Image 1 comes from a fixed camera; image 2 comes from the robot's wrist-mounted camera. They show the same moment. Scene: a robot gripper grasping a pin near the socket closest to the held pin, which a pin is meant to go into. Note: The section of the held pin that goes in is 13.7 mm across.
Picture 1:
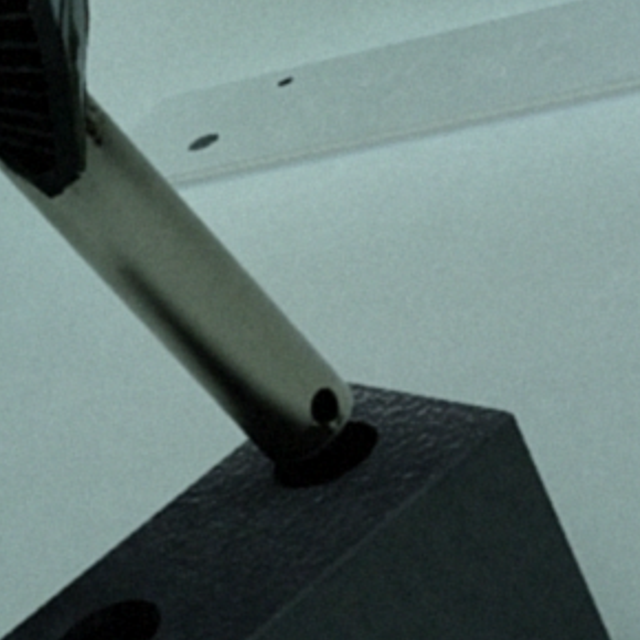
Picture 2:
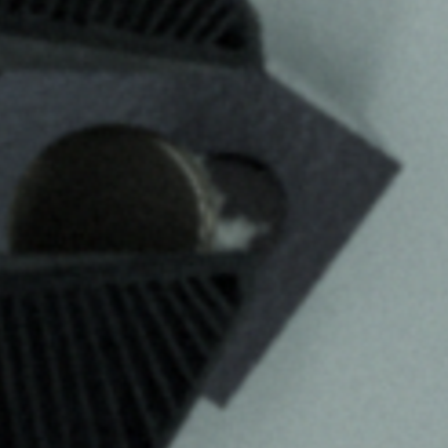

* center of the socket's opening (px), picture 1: (325, 454)
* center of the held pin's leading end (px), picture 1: (311, 425)
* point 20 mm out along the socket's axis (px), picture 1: (263, 323)
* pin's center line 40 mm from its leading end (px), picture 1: (117, 211)
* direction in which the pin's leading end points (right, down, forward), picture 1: [0.59, 0.69, 0.42]
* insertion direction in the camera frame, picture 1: [0.40, 0.86, 0.32]
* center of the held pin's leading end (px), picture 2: (228, 217)
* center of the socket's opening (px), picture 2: (227, 210)
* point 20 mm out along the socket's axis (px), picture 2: (236, 243)
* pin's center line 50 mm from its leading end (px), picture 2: (141, 221)
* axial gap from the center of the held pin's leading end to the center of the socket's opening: 4.6 mm
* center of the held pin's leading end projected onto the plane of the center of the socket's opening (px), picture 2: (226, 210)
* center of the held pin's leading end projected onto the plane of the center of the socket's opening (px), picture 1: (325, 454)
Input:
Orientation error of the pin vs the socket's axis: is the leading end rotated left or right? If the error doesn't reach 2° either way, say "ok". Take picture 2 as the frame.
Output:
right
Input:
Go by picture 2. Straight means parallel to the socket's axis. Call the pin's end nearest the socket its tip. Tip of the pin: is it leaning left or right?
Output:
Right.
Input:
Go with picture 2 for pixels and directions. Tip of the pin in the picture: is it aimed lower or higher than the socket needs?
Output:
lower
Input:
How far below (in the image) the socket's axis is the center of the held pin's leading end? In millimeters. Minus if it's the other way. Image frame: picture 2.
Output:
0.0
